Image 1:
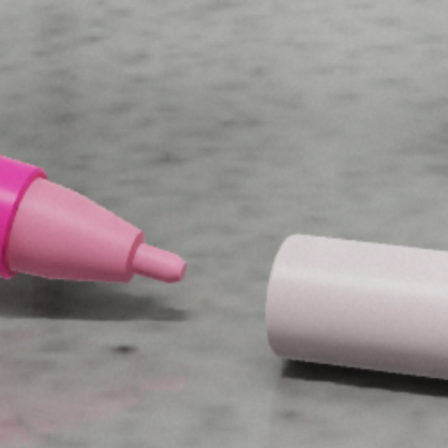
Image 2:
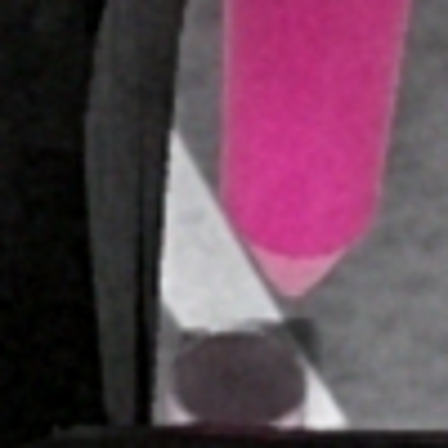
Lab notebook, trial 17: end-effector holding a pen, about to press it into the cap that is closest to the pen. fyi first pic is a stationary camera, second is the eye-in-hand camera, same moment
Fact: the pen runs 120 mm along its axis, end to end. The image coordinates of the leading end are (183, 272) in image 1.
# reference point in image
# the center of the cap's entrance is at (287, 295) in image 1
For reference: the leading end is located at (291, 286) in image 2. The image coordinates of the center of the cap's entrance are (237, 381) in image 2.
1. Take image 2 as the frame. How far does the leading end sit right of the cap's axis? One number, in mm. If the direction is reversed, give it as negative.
5.7
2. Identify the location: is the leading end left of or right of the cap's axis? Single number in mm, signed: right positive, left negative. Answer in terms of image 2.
5.7
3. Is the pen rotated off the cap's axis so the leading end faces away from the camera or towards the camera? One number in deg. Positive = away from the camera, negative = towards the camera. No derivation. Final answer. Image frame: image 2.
12
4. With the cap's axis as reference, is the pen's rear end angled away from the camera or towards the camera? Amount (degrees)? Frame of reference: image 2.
12° towards
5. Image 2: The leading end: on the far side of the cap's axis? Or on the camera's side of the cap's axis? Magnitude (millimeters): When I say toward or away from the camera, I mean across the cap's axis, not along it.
2.3 mm to the far side
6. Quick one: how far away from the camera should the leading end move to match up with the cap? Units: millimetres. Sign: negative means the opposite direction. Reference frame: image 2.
-2.3
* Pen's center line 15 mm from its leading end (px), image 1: (78, 240)
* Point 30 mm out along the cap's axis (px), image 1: (74, 269)
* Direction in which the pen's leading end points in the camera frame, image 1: [0.91, 0.30, -0.27]
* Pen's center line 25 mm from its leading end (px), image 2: (300, 183)
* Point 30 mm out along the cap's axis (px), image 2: (240, 228)
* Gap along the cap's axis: 16.9 mm
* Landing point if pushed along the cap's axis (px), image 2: (287, 368)
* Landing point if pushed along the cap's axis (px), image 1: (303, 286)
